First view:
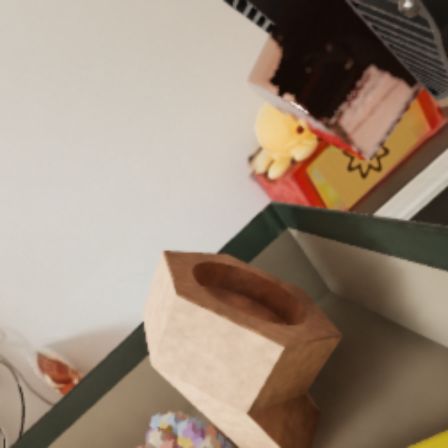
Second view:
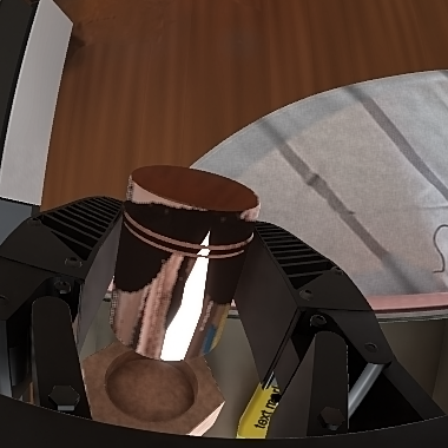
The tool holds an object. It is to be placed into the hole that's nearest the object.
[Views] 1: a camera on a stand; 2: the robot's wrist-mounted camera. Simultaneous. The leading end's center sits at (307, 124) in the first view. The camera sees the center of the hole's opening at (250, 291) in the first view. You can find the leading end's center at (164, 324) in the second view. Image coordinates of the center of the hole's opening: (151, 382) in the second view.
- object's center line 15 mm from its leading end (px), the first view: (342, 66)
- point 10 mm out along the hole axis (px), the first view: (262, 266)
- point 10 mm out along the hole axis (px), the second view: (153, 371)
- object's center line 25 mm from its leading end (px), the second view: (177, 269)
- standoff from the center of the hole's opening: 53 mm
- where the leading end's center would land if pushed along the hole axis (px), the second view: (150, 394)
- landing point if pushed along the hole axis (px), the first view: (234, 288)
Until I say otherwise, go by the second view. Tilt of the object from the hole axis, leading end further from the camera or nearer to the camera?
nearer
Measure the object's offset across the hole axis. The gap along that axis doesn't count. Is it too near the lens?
Yes
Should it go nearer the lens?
No
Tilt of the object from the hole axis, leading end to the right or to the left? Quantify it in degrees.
2 deg left
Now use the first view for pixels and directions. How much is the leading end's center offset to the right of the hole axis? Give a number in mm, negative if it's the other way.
-6
